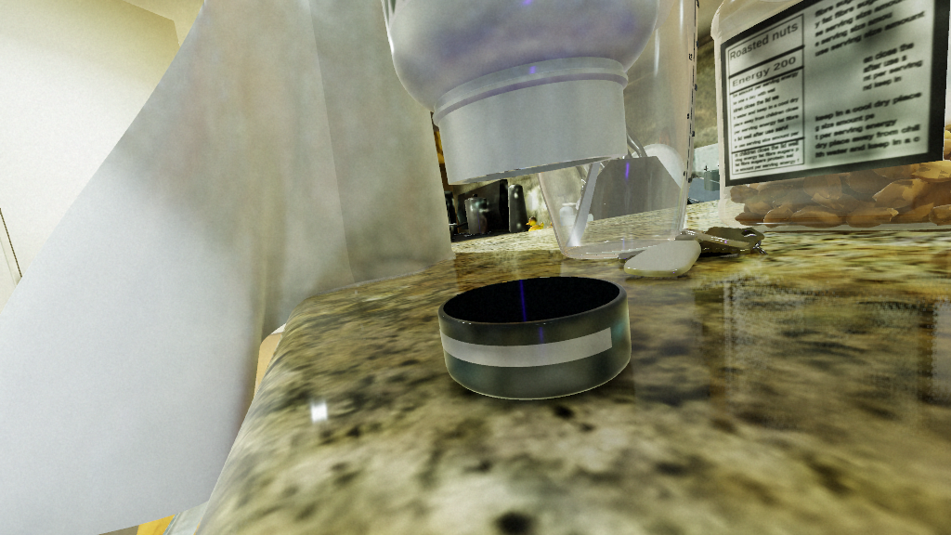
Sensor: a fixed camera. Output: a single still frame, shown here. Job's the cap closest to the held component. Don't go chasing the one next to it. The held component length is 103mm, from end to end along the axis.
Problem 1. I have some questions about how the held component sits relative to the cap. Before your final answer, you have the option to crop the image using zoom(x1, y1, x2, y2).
zoom(330, 0, 840, 510)
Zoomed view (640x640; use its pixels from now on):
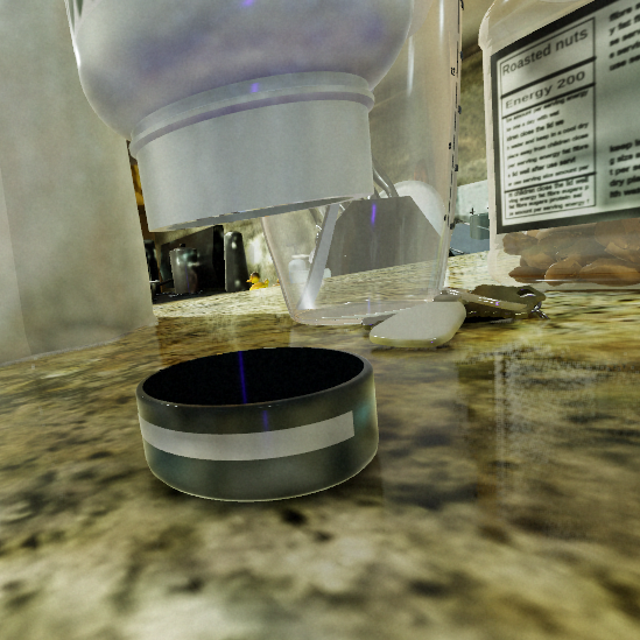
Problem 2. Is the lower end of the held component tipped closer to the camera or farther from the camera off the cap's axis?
Farther
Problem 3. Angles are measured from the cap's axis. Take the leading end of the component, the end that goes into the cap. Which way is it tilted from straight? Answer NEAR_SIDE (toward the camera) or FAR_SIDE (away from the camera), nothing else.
FAR_SIDE
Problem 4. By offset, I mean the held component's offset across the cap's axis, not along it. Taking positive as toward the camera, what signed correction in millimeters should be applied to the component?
+3 mm
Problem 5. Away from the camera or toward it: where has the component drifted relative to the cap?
Away from it
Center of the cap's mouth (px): (249,370)
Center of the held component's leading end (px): (256,214)
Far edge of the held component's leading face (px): (254,218)
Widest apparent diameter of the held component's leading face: 228 px
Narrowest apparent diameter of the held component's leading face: 10 px
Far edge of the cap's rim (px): (249,350)
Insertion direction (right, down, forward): [0.14, 0.98, 0.14]
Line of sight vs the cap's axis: 76°
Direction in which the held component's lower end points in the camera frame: [0.16, 0.97, 0.19]
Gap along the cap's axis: 26 mm
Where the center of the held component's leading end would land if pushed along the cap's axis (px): (273,364)
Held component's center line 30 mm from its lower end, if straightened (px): (235,23)
